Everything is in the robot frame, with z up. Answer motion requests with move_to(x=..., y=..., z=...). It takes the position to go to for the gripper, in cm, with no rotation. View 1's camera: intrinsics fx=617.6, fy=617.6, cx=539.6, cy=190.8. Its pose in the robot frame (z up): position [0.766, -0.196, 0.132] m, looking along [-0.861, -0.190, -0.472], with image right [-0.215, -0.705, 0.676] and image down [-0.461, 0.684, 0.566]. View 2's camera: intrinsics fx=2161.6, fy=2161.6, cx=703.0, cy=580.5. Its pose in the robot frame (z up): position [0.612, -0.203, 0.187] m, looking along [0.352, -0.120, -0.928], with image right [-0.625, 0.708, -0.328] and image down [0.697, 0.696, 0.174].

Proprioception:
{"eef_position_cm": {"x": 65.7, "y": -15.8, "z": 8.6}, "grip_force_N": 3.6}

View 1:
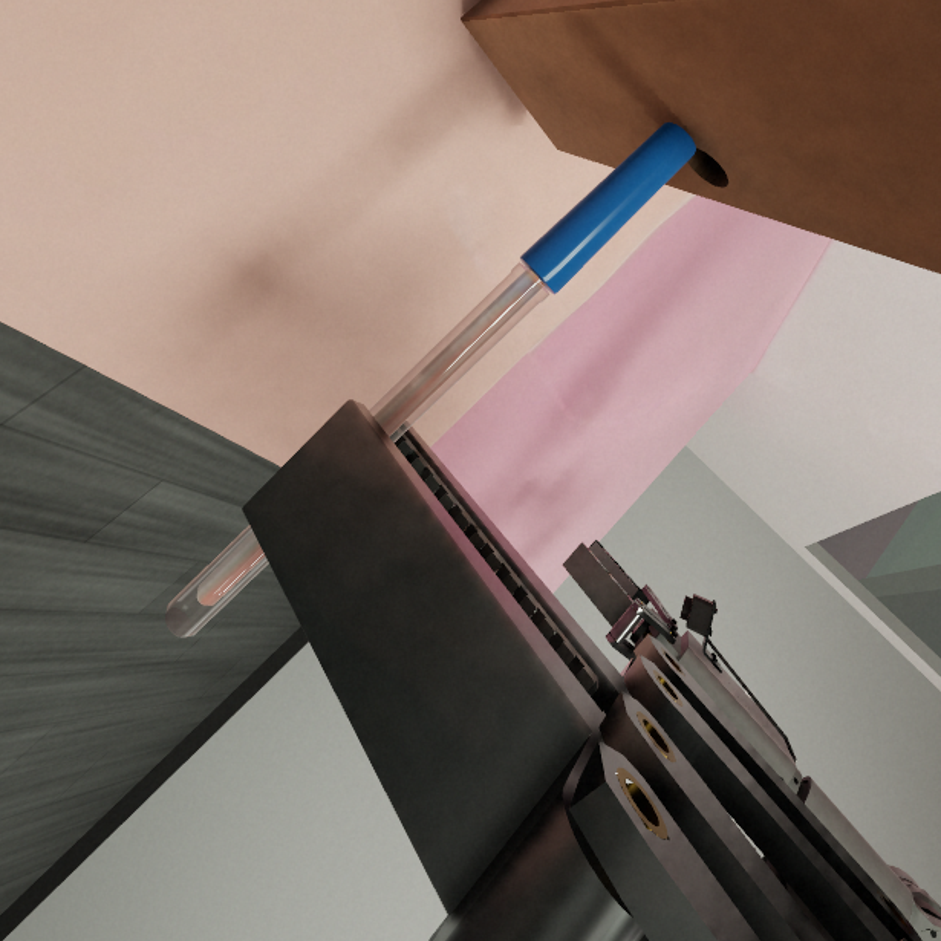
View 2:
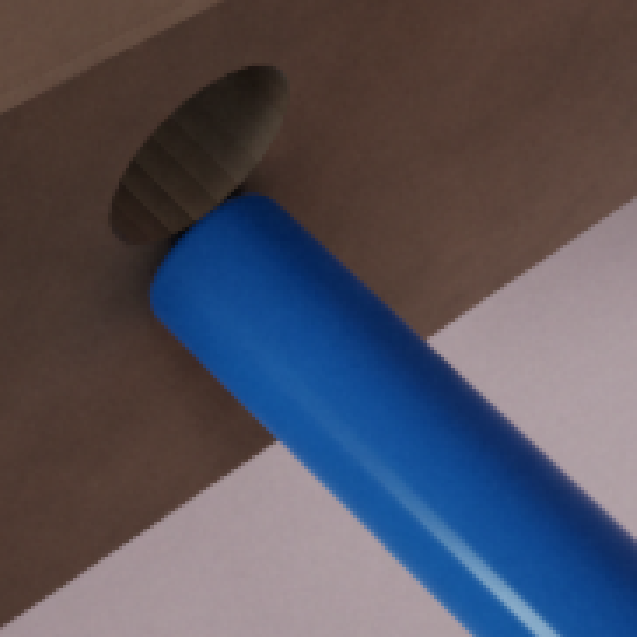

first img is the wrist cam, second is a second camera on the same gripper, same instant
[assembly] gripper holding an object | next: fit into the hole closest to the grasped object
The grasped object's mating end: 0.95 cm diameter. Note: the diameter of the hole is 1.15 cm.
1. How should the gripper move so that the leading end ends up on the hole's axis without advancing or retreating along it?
move_to(x=65.1, y=-15.8, z=9.2)
